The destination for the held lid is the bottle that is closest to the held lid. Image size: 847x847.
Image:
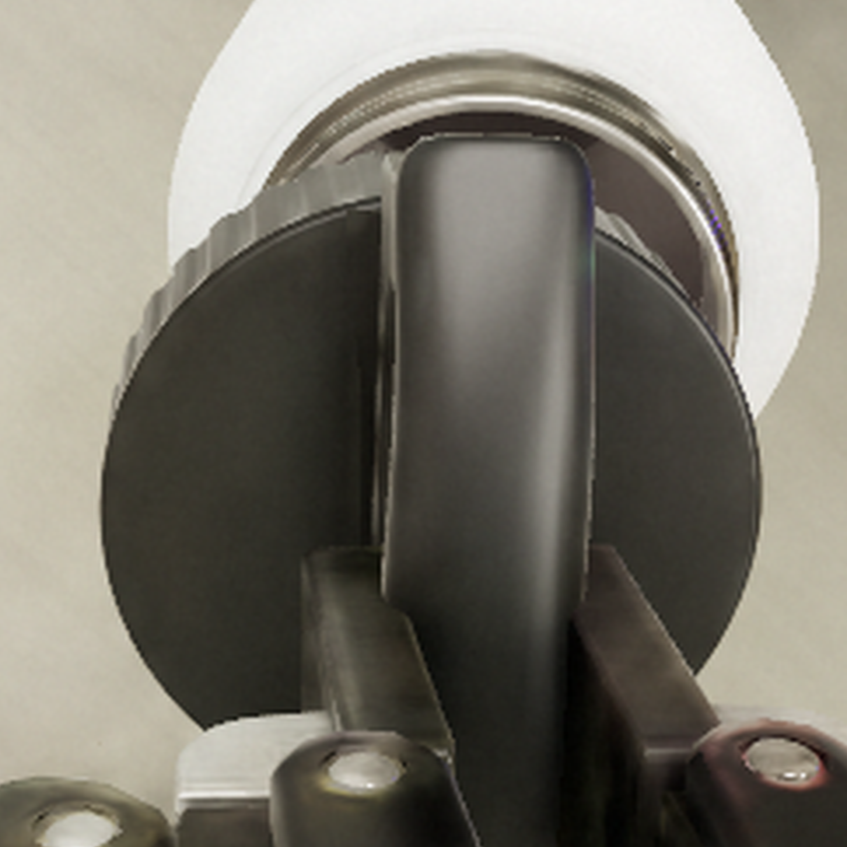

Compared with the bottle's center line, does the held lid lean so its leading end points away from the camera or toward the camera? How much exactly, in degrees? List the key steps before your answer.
Leading end at (413, 447)
50 mm back along its center line: (465, 646)
If it were straight, that would be at (390, 672)
The difference has a component of 29.1 px toward the camera
At about 10.08 px/mm, that's 29.1 / 10.08 = 2.9 mm
Its back end leans asin(2.9 / 50) = 3° that way, so its leading end points away from the camera
Answer: Away, 3 degrees

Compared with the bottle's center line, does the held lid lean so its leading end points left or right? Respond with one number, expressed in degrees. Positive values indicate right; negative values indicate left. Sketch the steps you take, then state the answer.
Leading end at (413, 447)
50 mm back along its center line: (465, 646)
If it were straight, that would be at (390, 672)
The difference has a component of 73.6 px right
At about 11.45 px/mm, that's 73.6 / 11.45 = 6.4 mm
Its back end leans asin(6.4 / 50) = 7° that way, so its leading end points left
Answer: -7

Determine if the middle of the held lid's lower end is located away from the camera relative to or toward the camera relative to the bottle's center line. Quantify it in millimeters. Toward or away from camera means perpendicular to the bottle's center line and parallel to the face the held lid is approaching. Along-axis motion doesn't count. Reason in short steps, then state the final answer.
Leading end at (413, 447), bottle at (484, 334)
Gap along the axis ≈ 21.8 mm
Pushed straight on, it lands at (420, 376)
Its miss has a component of 46.6 px away from the camera
Scale that way ≈ 7.68 px/mm
Offset = 46.6 / 7.68 = 6.1 mm
Answer: Away, 6.1 mm

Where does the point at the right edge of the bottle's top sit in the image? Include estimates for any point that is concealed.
(736, 350)

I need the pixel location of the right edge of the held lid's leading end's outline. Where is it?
(718, 454)

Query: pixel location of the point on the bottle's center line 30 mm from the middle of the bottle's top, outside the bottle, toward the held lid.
(483, 430)

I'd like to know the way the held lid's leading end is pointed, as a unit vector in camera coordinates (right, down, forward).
[-0.01, -0.27, 0.96]

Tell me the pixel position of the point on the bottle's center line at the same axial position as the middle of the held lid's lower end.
(483, 401)
